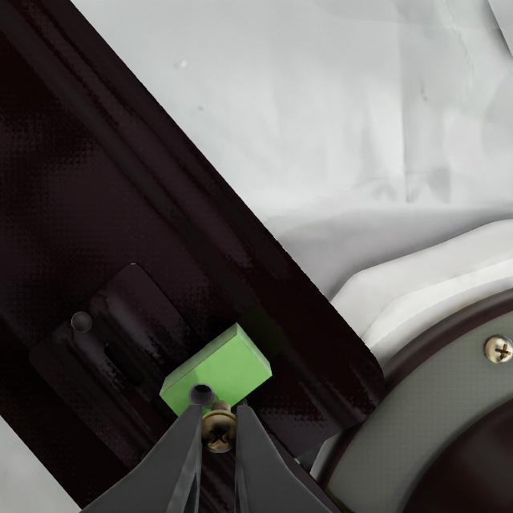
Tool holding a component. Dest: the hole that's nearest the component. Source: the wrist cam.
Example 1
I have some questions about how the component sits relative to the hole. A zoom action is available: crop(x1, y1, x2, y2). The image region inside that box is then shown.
crop(170, 360, 270, 460)
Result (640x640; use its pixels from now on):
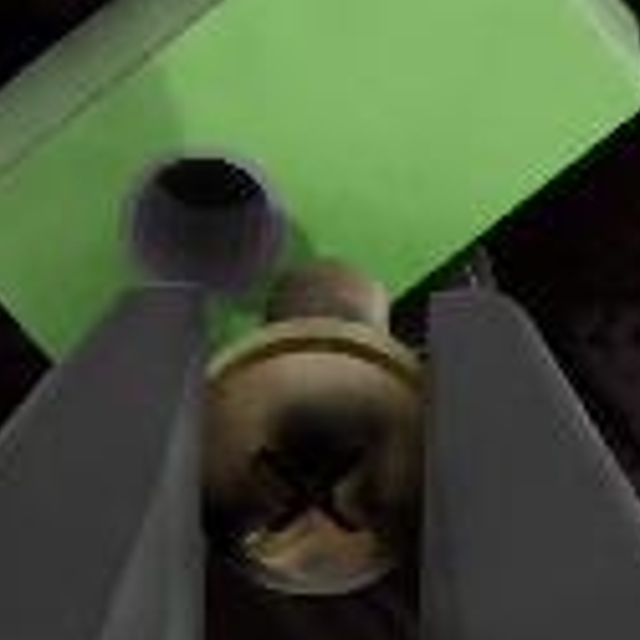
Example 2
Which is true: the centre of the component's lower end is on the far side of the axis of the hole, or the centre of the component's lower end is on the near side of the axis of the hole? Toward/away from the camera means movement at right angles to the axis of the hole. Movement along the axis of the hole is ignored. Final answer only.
Far side
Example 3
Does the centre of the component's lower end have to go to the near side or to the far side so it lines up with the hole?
Near side
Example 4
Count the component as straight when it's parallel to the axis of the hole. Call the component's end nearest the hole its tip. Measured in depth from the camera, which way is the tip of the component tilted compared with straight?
Toward the camera
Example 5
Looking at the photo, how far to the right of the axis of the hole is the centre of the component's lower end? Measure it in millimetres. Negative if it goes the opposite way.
+5.4
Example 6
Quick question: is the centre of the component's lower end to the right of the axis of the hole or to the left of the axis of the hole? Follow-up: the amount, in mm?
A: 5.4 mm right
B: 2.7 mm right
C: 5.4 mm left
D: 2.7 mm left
A
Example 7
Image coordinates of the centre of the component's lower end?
(328, 306)
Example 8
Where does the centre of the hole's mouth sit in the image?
(202, 224)
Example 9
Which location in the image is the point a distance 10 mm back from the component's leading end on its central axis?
(315, 455)
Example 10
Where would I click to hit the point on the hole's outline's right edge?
(273, 231)
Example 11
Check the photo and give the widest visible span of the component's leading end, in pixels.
125
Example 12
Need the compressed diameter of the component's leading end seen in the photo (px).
110
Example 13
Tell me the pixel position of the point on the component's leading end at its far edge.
(321, 361)
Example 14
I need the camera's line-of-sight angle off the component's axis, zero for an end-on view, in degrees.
32
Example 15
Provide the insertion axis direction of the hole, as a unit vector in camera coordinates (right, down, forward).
[-0.05, -0.13, 0.99]
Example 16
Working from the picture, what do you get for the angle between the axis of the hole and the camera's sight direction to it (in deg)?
24
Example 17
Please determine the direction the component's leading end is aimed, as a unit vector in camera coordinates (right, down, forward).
[-0.02, -0.25, 0.97]
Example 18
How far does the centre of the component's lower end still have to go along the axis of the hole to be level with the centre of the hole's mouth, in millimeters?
2.9 mm
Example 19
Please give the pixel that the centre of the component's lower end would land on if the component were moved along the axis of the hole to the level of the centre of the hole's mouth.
(329, 275)
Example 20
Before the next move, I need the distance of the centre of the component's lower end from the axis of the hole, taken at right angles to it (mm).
5.6
